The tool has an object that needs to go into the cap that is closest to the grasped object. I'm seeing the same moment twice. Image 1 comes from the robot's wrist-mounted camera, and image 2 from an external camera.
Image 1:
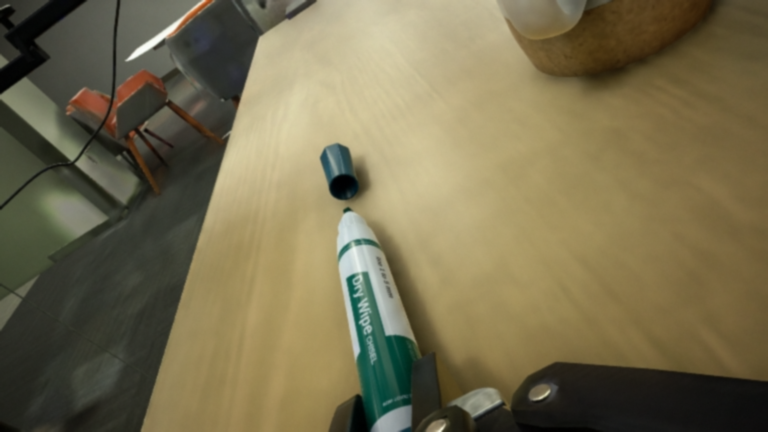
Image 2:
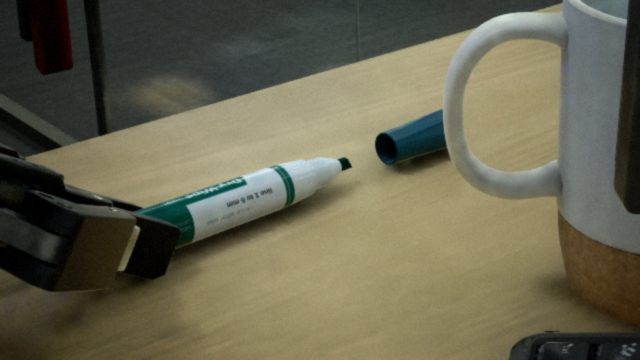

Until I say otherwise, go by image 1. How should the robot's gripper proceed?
It's lined up and straight, so guide it straight in.
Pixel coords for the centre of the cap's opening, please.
(343, 187)
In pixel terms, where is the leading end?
(348, 210)
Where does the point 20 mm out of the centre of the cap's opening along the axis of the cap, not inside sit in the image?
(349, 207)
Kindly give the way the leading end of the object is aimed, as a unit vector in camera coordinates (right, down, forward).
[-0.20, -0.50, 0.84]
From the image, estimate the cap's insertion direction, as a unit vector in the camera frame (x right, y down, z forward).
[-0.20, -0.51, 0.84]
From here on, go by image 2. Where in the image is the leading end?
(350, 163)
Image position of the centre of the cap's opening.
(386, 148)
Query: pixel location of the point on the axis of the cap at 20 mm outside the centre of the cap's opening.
(351, 161)
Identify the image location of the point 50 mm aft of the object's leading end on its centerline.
(257, 196)
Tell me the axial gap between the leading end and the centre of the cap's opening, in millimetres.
19 mm
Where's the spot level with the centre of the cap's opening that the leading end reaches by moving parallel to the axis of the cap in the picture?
(384, 151)
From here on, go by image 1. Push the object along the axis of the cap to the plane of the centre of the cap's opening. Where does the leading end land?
(343, 190)
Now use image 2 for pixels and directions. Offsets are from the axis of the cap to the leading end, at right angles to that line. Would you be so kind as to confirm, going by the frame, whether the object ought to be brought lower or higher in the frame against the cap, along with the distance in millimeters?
Higher, 1 mm
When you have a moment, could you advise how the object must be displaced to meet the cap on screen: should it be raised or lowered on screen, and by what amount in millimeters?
Raised, 1 mm
